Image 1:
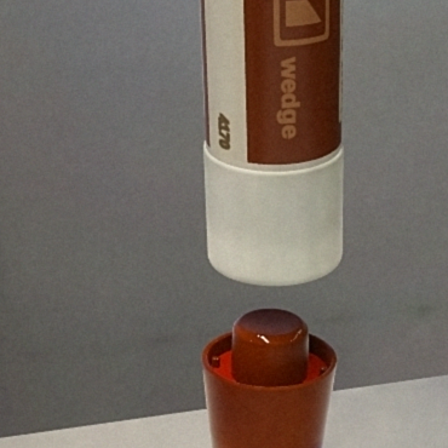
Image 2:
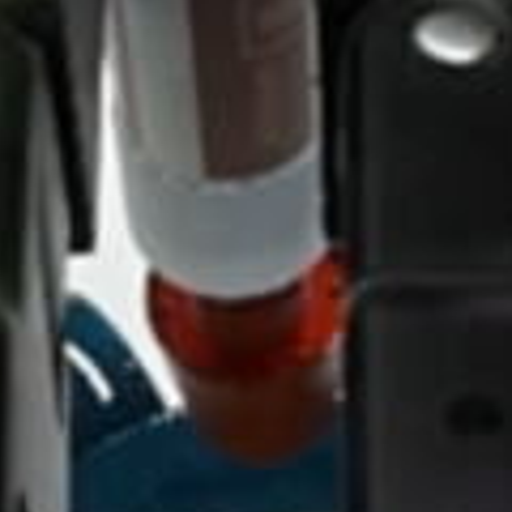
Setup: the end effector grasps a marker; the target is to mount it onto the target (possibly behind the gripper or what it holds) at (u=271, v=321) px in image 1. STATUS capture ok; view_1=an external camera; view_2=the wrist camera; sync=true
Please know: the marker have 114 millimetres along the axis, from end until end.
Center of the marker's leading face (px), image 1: (275, 255)
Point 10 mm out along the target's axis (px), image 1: (272, 256)
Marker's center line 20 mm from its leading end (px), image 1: (273, 119)
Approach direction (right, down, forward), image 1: [-0.10, 0.90, 0.43]
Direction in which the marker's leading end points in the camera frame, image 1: [-0.07, 0.87, 0.49]
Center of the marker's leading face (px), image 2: (233, 206)
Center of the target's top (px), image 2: (245, 261)
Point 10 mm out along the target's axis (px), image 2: (237, 206)
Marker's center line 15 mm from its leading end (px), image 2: (224, 104)
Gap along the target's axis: 10 mm
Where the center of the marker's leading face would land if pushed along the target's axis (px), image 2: (240, 262)
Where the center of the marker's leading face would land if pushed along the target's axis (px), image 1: (273, 321)
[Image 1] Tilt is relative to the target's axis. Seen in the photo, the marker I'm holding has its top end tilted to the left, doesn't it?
Yes
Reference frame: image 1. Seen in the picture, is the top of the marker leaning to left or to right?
left
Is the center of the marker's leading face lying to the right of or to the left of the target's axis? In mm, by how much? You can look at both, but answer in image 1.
0 mm
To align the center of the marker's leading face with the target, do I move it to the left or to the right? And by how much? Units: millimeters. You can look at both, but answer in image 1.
0 mm
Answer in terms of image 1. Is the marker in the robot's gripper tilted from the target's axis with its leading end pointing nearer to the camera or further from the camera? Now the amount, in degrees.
3° further
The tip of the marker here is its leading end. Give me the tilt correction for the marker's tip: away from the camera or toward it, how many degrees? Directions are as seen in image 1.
Toward the camera, 3°
